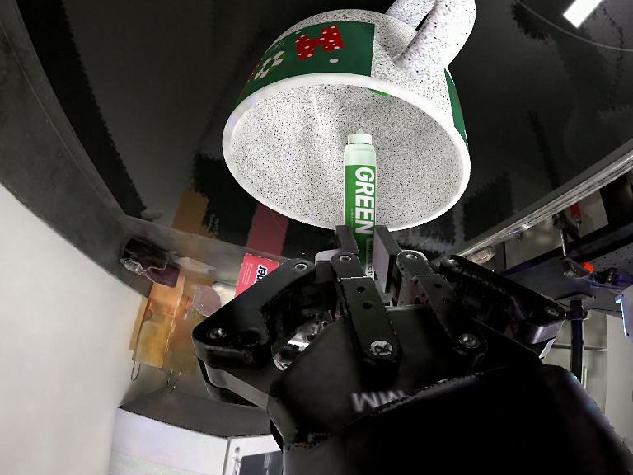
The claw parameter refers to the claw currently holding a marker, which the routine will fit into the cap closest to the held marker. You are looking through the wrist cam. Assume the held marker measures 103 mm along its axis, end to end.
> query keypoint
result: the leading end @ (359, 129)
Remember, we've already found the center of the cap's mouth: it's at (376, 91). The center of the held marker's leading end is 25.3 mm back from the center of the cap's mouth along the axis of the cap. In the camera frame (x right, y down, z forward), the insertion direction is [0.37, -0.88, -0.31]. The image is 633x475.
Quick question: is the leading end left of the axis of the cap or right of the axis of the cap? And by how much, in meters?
left, 0.0004 m
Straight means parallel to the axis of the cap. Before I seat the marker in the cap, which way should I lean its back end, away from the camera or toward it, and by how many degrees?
Away from the camera, by 11 degrees.
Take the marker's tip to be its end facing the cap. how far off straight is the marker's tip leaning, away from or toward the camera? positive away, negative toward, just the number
+11°
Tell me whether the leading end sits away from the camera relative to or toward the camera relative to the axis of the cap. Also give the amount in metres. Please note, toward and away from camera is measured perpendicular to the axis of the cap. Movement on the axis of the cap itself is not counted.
Hard to tell from this view: somewhere between 0.0080 m toward and 0.0060 m away. A closer look or another angle would help.
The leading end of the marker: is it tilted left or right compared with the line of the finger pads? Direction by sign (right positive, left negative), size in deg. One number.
0
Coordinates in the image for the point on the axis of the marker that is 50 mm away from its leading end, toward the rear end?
(359, 218)
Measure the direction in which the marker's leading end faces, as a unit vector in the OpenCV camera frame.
[0.00, -0.99, -0.12]
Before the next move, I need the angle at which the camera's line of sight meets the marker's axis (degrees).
78°
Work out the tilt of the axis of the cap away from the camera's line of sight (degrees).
79°
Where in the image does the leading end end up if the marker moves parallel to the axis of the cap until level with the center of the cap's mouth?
(376, 89)
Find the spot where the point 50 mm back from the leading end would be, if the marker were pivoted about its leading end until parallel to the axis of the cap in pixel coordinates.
(326, 209)
